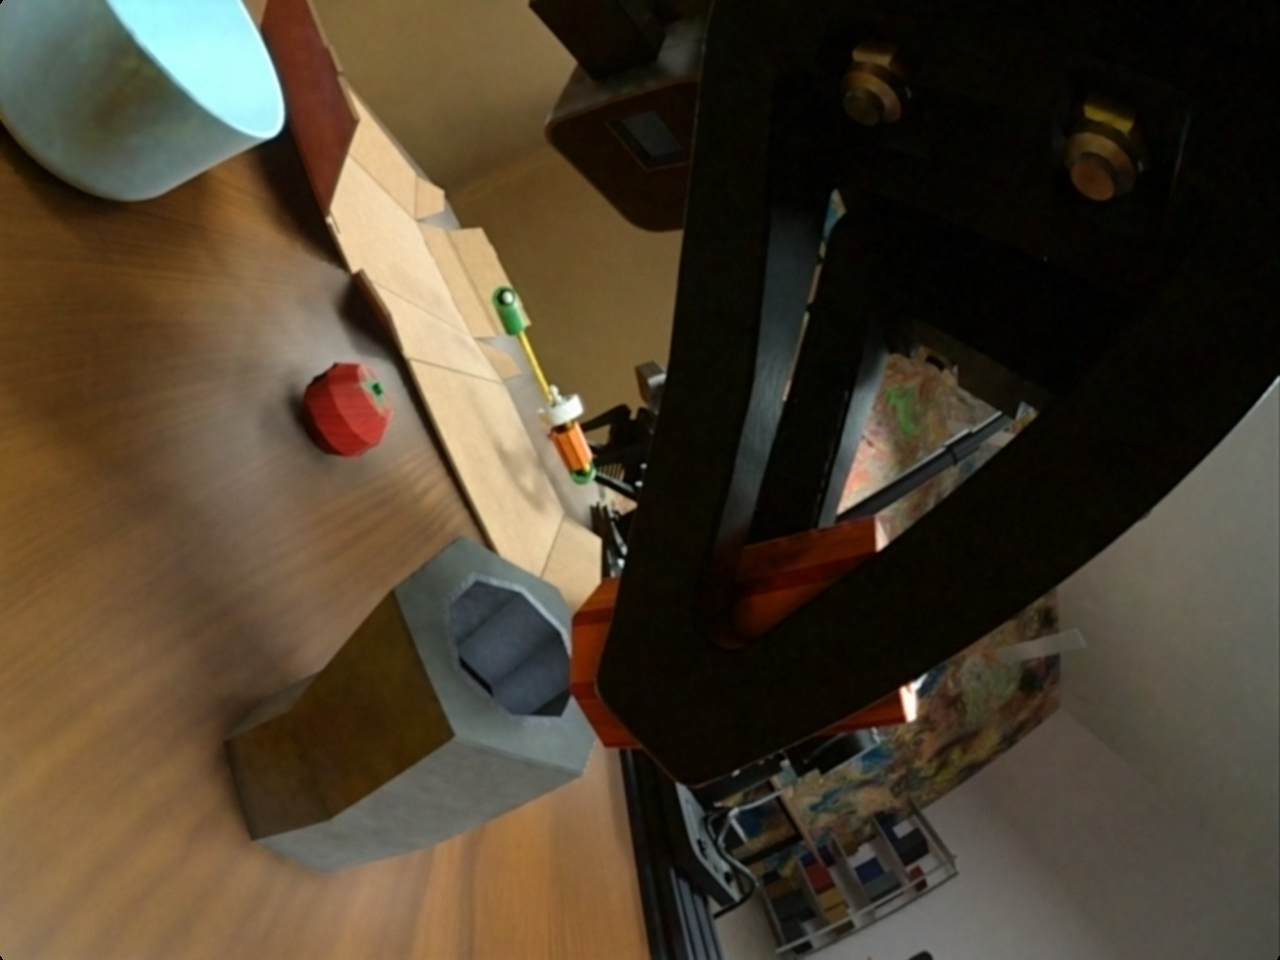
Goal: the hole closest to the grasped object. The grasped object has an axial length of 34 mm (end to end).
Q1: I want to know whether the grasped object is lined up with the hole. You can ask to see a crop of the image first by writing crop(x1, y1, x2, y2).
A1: crop(330, 460, 830, 960)
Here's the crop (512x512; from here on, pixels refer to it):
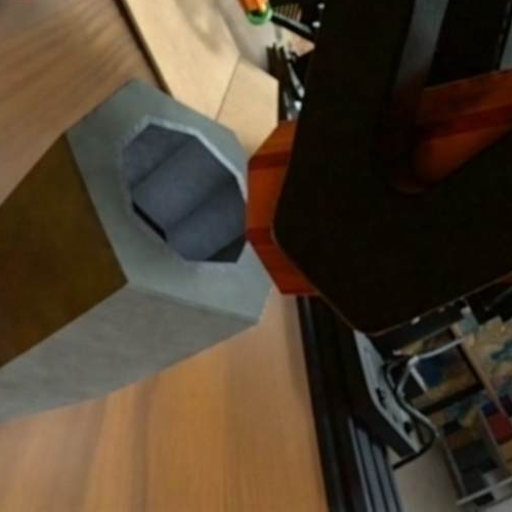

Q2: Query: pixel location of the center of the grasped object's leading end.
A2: (299, 210)

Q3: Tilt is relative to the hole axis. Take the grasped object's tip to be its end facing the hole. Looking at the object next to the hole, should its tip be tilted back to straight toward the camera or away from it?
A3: Its tip should be tilted back toward the camera.

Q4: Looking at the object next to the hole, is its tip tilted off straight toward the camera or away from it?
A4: Its tip is tilted off away from the camera.

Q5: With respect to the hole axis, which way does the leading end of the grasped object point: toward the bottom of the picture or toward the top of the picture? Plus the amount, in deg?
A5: 23.2° up

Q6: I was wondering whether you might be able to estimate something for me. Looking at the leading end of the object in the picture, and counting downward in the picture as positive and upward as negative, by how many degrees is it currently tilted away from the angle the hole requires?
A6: -23.2°

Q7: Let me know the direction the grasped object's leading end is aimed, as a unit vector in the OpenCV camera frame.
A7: [-0.85, 0.26, 0.46]

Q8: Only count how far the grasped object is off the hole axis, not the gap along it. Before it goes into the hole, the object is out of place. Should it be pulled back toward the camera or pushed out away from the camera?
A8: Pushed out

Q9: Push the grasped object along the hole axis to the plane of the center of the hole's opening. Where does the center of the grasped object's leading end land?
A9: (220, 263)
